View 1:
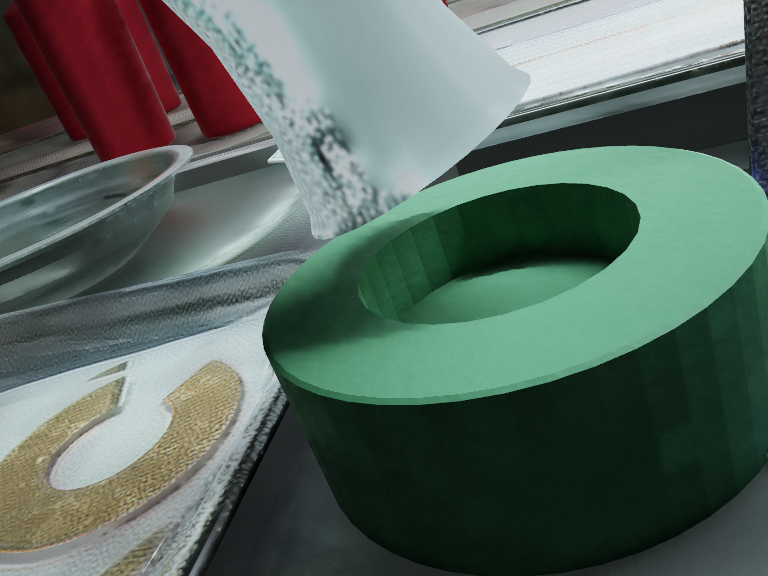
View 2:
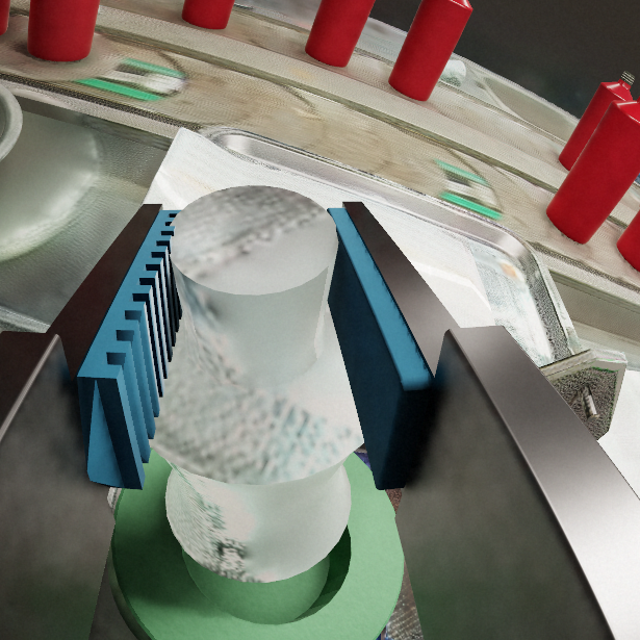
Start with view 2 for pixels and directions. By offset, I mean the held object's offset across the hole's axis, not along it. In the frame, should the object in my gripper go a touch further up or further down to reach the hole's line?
down
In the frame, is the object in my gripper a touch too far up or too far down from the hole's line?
up
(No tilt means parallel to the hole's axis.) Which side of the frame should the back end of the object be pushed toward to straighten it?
Right
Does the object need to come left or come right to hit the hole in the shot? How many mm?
Right, 11.7 mm
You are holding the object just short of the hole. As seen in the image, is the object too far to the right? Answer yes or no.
No
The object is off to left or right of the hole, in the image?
Left
